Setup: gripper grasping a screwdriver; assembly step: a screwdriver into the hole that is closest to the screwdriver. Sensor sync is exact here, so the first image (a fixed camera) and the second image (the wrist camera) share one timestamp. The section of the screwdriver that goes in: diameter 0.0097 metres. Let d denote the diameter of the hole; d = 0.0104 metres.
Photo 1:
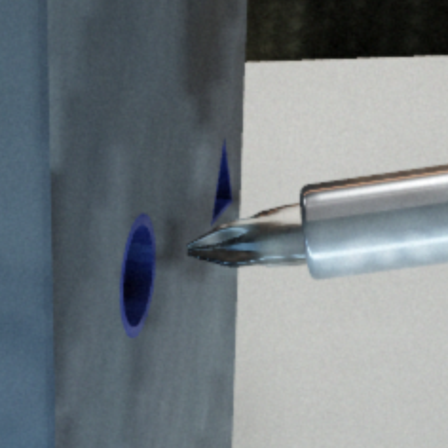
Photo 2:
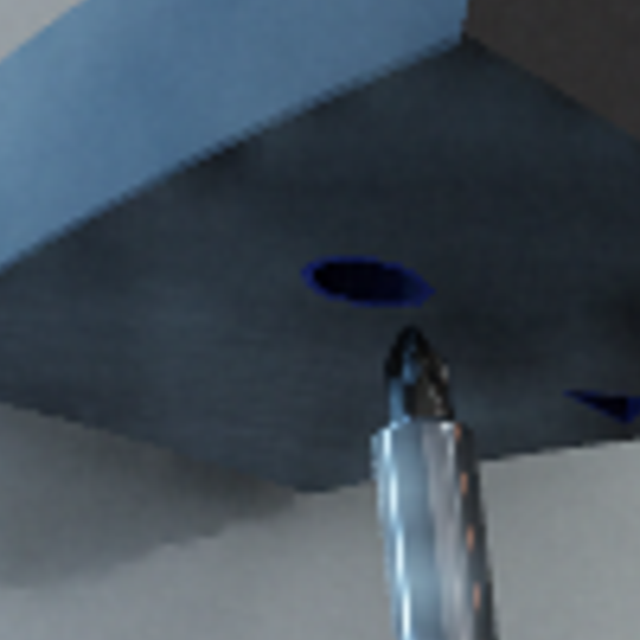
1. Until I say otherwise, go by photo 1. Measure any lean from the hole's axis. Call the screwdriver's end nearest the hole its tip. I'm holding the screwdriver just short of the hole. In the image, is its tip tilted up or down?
Down
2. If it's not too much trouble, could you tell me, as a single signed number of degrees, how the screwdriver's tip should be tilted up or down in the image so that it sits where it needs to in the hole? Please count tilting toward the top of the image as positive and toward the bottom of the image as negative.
+13°
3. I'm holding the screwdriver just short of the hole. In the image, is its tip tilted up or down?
Down
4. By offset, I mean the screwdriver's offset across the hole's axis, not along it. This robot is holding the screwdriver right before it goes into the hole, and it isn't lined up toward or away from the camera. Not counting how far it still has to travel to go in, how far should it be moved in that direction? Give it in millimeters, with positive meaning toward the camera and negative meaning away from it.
+3.9 mm
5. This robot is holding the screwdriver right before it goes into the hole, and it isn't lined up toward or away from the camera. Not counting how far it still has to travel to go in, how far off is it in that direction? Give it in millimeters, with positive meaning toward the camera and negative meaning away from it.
-3.9 mm
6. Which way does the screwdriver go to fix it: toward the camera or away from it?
Toward the camera, 3.9 mm.
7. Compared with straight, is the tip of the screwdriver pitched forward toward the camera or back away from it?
The tip is pitched forward toward the camera.
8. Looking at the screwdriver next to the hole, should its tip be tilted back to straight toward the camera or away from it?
Its tip should be tilted back away from the camera.
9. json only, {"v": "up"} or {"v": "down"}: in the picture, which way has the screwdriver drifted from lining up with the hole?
{"v": "up"}
